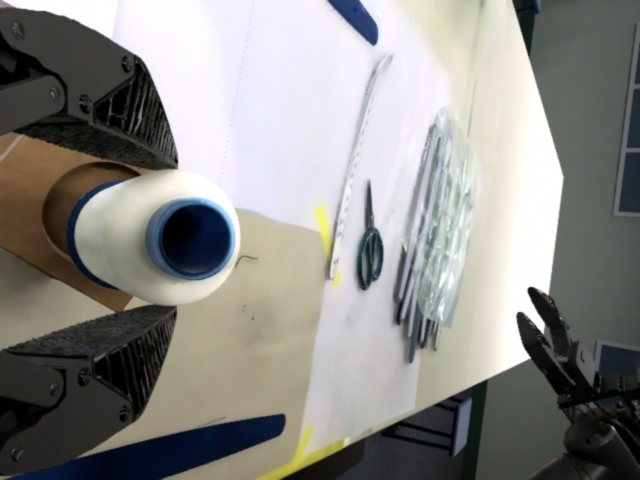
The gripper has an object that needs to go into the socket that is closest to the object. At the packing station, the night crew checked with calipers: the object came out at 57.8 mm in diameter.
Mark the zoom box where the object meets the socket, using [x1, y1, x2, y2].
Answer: [0, 160, 310, 470]
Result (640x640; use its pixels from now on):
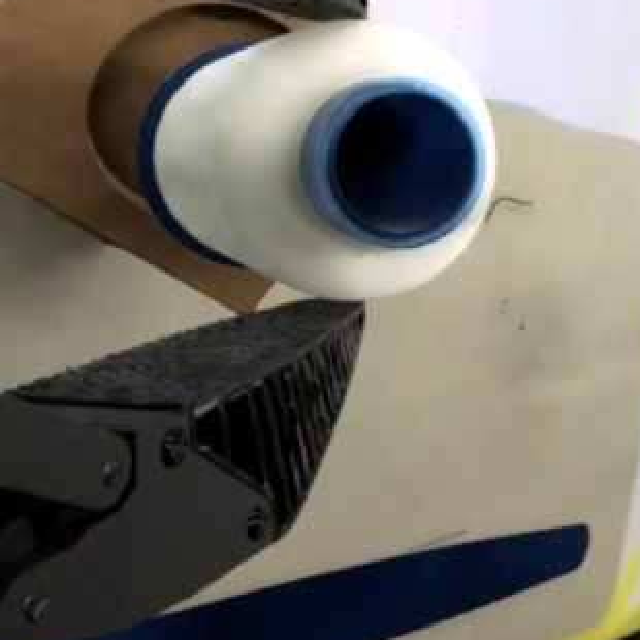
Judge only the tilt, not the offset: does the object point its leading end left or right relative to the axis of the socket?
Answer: Left
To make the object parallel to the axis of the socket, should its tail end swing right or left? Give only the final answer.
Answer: Left
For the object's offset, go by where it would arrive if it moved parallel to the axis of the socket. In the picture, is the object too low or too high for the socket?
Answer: It's too low in the picture.
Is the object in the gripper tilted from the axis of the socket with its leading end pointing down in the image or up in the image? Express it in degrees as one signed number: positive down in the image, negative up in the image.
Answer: +13
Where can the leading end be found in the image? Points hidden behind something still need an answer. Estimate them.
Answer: (261, 155)
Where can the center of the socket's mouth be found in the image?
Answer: (217, 117)
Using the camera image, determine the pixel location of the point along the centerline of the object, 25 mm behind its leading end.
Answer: (284, 156)
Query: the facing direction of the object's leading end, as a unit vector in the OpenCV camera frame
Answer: [-0.54, -0.01, 0.84]
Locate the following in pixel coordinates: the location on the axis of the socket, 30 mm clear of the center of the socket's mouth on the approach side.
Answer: (235, 143)
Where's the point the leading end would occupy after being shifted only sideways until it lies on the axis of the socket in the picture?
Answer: (231, 137)
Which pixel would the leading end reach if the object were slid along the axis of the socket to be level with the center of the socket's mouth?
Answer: (245, 134)
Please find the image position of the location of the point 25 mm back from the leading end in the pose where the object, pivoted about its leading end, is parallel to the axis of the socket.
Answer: (281, 180)
